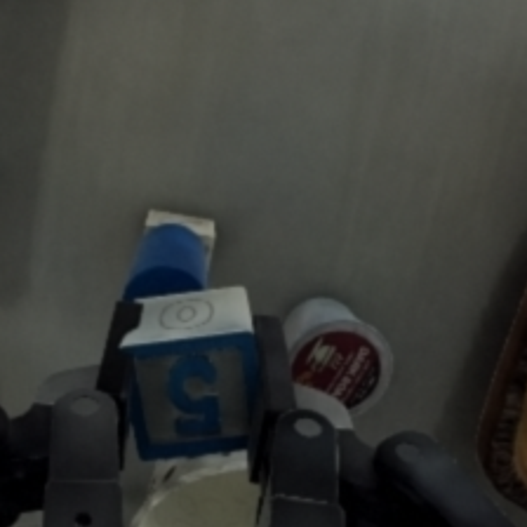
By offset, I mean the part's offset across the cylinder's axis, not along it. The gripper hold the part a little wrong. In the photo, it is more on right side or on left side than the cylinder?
Right side

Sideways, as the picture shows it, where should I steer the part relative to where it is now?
Further left

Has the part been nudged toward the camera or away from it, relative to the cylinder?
Toward it

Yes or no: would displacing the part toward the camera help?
No

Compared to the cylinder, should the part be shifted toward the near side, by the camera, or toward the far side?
Toward the far side, 9 mm.

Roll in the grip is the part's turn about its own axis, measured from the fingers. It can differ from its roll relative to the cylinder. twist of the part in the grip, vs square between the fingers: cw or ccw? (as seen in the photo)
ccw

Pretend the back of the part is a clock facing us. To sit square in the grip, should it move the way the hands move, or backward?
It should move the way the hands move, 13°.

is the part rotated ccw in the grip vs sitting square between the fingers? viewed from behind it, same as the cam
yes
